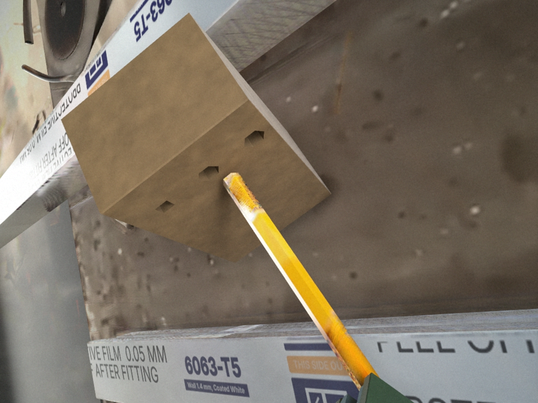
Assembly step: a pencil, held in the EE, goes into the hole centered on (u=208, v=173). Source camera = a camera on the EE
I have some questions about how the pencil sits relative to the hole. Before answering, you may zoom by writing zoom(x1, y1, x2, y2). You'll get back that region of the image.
zoom(190, 140, 290, 240)
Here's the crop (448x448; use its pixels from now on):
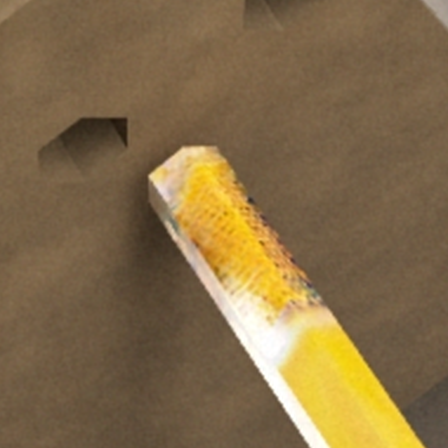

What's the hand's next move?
Swing the pencil's tail end 3 deg left, pivoting on its leading end. Shift the pencil 6.7 mm left and 6.7 mm toward the camera. Then guide it straight in.

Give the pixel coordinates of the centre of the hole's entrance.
(83, 150)

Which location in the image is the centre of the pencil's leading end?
(182, 174)

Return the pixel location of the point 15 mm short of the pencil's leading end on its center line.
(262, 293)

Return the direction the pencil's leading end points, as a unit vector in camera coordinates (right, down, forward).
[-0.51, -0.73, 0.44]

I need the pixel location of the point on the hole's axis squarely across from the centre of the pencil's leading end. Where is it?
(99, 178)

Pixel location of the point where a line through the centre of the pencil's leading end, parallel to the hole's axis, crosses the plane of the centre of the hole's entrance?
(166, 147)

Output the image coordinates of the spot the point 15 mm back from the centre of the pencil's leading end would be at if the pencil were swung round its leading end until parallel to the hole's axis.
(256, 298)
